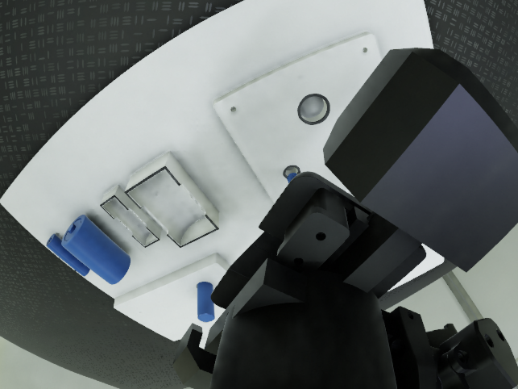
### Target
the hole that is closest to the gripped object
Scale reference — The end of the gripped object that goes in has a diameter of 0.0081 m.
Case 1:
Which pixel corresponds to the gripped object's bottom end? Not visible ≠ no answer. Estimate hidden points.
(292, 177)
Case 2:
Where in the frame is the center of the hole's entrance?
(291, 172)
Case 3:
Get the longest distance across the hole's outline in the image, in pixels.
13 px
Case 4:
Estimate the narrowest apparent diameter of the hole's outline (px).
10 px
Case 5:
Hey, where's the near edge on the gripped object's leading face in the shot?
(291, 173)
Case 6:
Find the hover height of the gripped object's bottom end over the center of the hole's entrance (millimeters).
13.8 mm
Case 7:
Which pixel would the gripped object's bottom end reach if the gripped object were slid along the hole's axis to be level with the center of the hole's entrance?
(288, 166)
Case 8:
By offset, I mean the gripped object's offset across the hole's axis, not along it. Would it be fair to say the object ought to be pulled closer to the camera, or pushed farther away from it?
pushed
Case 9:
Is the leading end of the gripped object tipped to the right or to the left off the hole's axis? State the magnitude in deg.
Unclear from this view: probably between 32 degrees left and 5 degrees right. A closer look or another angle would help.
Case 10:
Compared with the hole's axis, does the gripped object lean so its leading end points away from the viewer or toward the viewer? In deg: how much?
Can't tell exactly from this view: somewhere between 17 degrees toward and 20 degrees away. I'd look again from closer, or from another side.
